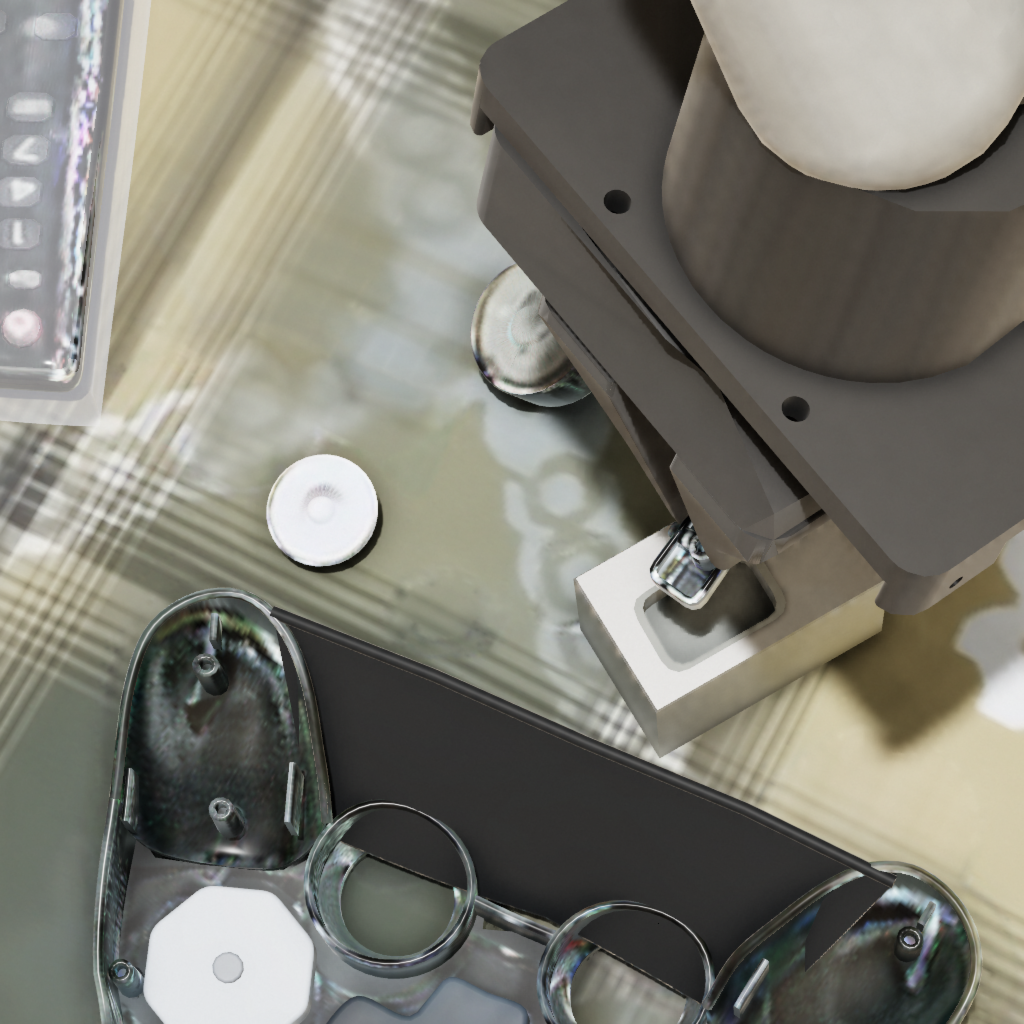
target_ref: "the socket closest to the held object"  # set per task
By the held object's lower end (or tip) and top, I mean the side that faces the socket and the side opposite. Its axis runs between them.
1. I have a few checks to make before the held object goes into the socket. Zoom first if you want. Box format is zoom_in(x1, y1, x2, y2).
zoom_in(550, 480, 800, 730)
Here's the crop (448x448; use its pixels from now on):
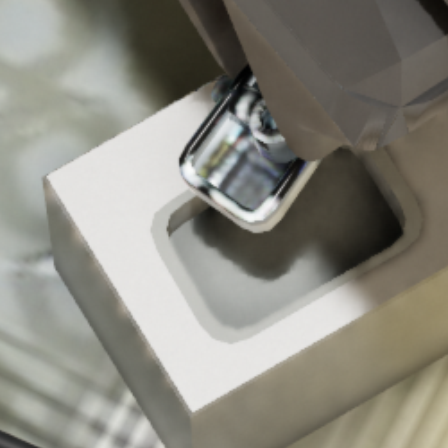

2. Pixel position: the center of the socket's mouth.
x=284, y=223

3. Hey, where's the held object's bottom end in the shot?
x=277, y=132

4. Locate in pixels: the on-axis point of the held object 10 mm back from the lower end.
x=261, y=106

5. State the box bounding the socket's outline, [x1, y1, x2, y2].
[151, 109, 418, 339]

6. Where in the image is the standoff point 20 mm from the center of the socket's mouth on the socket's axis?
x=283, y=159

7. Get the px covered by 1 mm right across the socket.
10.2

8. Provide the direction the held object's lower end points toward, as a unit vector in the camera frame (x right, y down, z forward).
[0.20, 0.26, 0.94]

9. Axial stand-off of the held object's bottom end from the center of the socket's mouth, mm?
23 mm

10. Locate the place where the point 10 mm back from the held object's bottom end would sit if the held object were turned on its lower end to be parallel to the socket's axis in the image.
x=276, y=98

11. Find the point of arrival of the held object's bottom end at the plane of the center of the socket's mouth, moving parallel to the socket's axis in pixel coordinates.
x=278, y=207

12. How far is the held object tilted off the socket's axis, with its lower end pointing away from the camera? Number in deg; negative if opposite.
4

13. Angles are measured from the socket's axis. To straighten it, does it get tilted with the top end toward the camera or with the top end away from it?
Top away

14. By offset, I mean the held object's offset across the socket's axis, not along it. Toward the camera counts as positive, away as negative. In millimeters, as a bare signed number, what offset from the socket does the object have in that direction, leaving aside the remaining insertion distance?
-2

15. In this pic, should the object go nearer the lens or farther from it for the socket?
Nearer

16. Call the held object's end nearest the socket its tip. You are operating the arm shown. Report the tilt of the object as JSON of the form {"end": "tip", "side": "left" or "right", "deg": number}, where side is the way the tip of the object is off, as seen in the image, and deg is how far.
{"end": "tip", "side": "right", "deg": 8}

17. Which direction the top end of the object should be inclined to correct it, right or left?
It should be inclined to the right.

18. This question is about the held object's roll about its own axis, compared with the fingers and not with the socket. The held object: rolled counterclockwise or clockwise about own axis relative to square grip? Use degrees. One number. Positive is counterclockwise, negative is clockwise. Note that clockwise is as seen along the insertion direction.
16

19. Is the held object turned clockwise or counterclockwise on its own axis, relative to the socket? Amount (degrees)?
23° counterclockwise

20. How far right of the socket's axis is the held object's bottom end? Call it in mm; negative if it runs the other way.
-1
